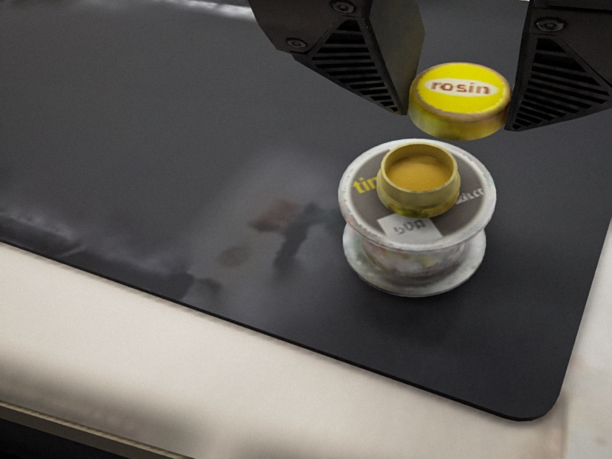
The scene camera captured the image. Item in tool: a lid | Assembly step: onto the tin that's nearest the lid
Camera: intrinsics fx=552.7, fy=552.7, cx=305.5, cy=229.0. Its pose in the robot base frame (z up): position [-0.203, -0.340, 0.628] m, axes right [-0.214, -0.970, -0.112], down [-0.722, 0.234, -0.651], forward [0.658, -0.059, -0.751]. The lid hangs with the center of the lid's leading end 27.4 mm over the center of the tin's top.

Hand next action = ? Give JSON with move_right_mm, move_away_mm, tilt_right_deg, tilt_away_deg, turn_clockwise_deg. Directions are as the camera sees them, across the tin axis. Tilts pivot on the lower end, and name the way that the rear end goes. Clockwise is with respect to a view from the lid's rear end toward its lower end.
{"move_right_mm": -11.0, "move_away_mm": 2.9, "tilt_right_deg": -1, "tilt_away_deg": -1, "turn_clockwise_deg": 0}
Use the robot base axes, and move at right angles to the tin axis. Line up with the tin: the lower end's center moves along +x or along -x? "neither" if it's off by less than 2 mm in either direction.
+x
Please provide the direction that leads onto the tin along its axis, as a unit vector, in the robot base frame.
[0.00, 0.00, -1.00]
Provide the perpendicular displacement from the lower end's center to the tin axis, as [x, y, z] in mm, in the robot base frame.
[7.1, 8.8, 0.0]
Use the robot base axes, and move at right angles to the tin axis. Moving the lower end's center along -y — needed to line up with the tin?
No
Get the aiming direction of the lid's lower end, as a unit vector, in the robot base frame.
[-0.01, 0.02, -1.00]
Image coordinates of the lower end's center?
(457, 109)
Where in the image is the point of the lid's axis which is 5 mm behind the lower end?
(459, 96)
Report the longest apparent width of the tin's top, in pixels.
77
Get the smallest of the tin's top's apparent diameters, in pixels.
51
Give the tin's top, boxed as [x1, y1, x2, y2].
[380, 141, 457, 193]
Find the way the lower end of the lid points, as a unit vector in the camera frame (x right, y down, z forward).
[0.10, 0.66, 0.74]
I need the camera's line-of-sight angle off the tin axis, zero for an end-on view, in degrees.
47
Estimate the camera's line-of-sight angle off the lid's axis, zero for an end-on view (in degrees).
54
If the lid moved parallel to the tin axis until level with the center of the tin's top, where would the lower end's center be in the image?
(450, 173)
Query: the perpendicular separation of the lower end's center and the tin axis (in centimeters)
1.13
